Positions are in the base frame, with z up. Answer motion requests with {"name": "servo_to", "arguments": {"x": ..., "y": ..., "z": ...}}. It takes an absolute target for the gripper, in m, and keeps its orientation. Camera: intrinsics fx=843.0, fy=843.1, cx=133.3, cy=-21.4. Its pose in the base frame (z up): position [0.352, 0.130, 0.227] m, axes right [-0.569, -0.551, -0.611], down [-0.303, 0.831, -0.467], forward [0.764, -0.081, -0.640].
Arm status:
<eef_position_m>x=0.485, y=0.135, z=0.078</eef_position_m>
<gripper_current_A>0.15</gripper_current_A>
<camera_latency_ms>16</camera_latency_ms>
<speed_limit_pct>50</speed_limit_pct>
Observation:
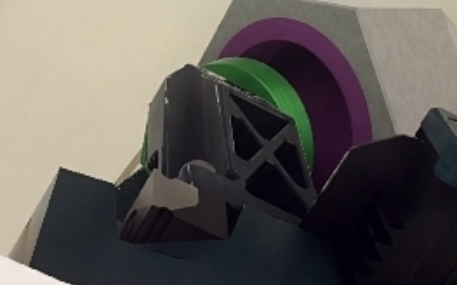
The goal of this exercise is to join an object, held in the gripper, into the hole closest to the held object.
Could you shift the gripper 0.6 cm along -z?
{"name": "servo_to", "arguments": {"x": 0.485, "y": 0.135, "z": 0.072}}
